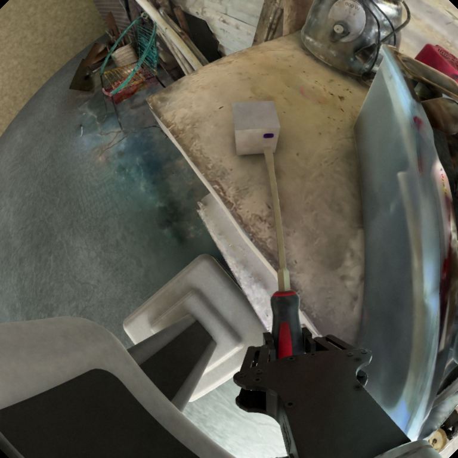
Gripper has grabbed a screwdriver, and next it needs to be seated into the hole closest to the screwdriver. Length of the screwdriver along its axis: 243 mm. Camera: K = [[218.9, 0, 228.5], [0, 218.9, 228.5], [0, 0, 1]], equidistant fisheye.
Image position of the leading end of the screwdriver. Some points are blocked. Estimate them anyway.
[267, 146]

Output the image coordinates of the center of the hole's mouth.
[268, 135]

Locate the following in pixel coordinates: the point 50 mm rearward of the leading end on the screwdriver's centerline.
[274, 192]

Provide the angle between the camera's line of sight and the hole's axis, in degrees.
54.7°

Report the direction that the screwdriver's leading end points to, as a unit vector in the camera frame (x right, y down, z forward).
[-0.07, -0.98, 0.20]

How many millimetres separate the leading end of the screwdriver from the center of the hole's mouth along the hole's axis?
13.4 mm

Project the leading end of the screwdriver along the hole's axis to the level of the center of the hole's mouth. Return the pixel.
[265, 136]

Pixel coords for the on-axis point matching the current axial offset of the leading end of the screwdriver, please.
[270, 146]

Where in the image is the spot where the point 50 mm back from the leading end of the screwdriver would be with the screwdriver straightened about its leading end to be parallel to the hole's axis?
[274, 192]
